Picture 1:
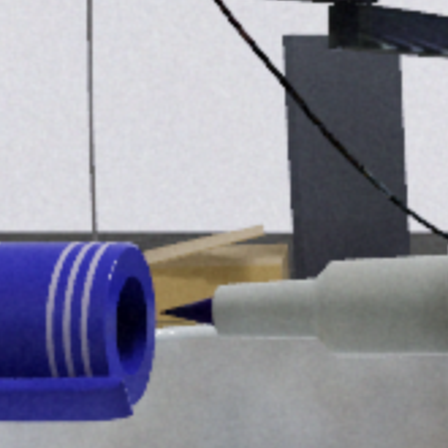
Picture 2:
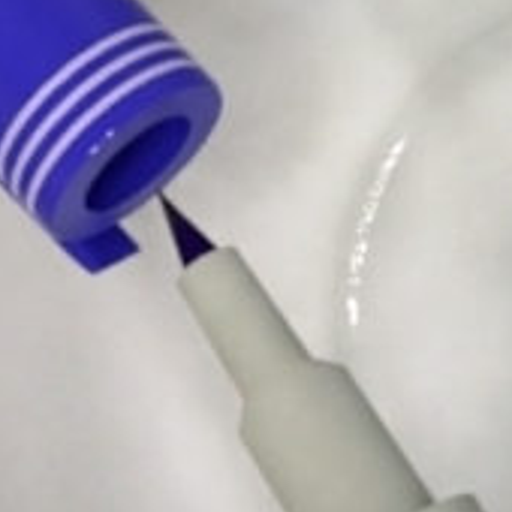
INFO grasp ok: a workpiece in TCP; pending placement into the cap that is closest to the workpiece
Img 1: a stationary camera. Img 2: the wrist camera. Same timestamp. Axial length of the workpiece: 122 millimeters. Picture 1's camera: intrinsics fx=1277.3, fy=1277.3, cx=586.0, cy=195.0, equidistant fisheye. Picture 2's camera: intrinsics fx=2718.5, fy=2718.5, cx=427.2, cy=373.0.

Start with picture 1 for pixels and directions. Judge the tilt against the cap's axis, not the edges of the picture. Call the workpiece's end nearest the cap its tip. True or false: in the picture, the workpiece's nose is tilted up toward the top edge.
False
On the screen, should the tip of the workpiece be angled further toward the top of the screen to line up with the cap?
Yes
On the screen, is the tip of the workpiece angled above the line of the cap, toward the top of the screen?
No
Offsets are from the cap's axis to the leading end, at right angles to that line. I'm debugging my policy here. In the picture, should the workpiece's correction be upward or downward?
Downward
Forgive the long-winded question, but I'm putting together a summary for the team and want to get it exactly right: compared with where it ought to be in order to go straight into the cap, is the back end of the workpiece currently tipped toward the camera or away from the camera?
Toward
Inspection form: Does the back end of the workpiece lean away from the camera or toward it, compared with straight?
The back end leans 8° toward the camera.
